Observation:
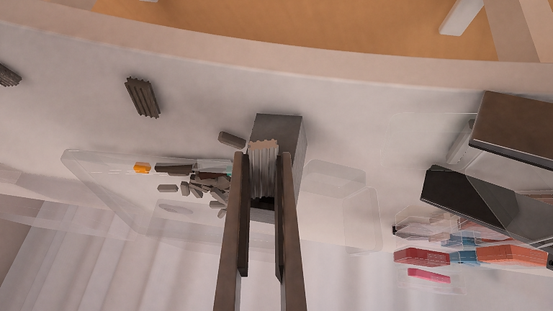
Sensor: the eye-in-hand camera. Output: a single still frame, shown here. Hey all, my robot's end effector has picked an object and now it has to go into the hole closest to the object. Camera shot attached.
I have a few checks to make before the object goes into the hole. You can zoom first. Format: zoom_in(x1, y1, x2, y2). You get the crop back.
zoom_in(190, 120, 300, 230)
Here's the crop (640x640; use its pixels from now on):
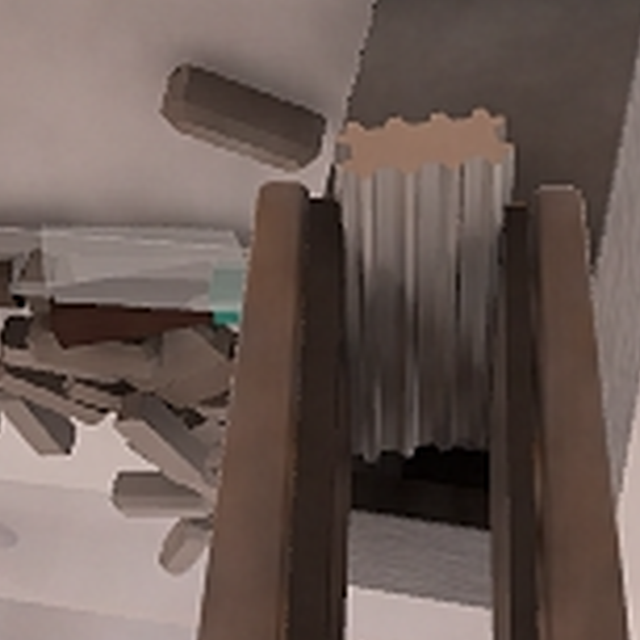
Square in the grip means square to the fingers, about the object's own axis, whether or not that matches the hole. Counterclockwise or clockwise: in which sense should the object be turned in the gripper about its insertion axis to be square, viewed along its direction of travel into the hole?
Clockwise
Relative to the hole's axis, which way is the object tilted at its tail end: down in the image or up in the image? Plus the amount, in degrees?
Up, 19.7°
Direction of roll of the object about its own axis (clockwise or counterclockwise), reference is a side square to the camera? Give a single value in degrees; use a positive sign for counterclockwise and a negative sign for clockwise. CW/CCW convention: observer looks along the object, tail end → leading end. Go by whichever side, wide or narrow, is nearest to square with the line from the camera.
10.7
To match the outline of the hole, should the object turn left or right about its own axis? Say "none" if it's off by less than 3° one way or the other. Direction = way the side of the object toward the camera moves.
Left
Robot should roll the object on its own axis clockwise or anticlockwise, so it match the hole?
clockwise
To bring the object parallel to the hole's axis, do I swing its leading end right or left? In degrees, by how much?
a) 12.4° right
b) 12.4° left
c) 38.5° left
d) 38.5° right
a
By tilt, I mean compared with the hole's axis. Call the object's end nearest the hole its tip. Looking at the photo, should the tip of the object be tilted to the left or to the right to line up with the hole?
To the right.
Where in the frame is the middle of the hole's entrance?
[429, 431]
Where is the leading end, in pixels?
[420, 425]
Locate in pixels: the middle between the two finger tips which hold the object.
[420, 276]
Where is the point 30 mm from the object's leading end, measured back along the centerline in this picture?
[423, 197]
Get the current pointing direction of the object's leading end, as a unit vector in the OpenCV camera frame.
[-0.04, 0.72, 0.69]
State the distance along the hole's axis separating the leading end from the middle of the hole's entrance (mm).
3.3 mm
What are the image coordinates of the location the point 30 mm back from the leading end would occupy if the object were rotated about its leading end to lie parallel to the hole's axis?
[334, 303]
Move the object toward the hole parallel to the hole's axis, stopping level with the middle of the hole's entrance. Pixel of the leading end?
[427, 435]
